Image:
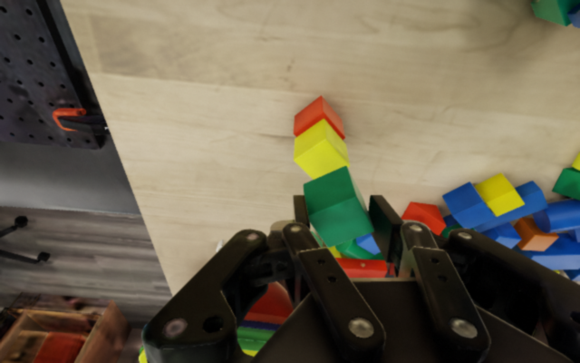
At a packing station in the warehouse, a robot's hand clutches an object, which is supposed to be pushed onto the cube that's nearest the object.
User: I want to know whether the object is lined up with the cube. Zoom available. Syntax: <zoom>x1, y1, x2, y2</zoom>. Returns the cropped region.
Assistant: <zoom>270, 110, 410, 250</zoom>
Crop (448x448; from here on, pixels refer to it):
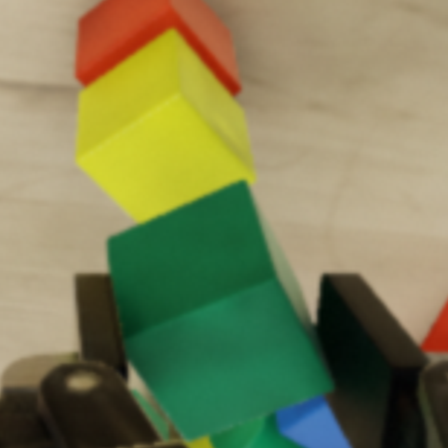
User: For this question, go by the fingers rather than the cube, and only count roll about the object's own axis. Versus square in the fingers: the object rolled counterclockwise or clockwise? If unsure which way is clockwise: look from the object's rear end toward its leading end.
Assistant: counterclockwise
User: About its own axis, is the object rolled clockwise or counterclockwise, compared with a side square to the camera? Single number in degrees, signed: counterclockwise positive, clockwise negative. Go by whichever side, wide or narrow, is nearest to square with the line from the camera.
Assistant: 13
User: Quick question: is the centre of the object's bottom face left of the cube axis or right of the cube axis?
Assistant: right
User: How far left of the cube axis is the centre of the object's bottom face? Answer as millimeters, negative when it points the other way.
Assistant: -6.2
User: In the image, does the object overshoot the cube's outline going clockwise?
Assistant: Yes.
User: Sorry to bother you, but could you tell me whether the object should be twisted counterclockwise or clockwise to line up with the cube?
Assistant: Counterclockwise
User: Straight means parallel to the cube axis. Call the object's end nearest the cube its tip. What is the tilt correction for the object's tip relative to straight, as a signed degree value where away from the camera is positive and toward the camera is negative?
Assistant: -3°
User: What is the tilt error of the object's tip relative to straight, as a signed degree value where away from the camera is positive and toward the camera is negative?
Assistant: +3°
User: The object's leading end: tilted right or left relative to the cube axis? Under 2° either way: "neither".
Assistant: left
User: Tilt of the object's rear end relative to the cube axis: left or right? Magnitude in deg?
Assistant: right, 4°
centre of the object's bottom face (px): (204, 260)
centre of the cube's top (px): (166, 172)
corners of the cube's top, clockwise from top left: (72, 162), (179, 91), (259, 182), (154, 242)
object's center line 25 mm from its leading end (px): (224, 351)
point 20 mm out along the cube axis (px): (170, 230)
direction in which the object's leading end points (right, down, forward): [-0.02, -0.60, 0.80]
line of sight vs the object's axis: 40°
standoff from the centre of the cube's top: 29.6 mm
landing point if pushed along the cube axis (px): (194, 170)
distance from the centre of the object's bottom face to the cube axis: 6.2 mm
